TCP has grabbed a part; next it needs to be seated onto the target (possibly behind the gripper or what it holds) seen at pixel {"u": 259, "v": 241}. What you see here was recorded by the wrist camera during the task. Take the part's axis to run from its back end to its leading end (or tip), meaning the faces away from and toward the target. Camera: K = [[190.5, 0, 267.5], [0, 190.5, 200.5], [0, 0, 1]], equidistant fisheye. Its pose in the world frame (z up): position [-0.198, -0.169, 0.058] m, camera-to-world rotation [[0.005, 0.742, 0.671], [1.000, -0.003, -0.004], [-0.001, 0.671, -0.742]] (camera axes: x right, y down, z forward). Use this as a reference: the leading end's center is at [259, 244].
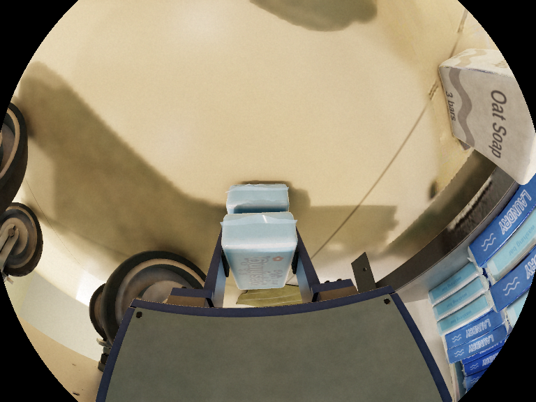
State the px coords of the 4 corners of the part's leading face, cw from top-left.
[224, 212], [291, 210], [281, 264], [238, 266]
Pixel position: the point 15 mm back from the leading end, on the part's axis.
[259, 259]
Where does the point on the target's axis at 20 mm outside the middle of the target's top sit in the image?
[259, 259]
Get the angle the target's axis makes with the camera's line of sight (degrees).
54
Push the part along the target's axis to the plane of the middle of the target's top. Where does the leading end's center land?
[259, 239]
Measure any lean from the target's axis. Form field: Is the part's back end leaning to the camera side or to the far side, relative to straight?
The back end leans 4° to the far side.
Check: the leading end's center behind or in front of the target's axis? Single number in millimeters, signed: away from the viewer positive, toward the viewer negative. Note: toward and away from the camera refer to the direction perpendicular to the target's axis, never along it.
-3
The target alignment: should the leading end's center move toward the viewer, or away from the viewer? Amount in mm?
3 mm away
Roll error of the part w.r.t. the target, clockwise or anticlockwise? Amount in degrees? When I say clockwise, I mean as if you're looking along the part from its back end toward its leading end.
2° clockwise
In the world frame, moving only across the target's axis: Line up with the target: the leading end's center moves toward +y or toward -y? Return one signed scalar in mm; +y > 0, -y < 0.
0
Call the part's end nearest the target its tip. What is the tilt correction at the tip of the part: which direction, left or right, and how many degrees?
Right, 4°
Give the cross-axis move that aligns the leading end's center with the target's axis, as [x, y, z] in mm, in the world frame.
[3.1, 0.1, 0.0]
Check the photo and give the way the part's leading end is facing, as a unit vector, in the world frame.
[-0.07, -0.07, -0.99]
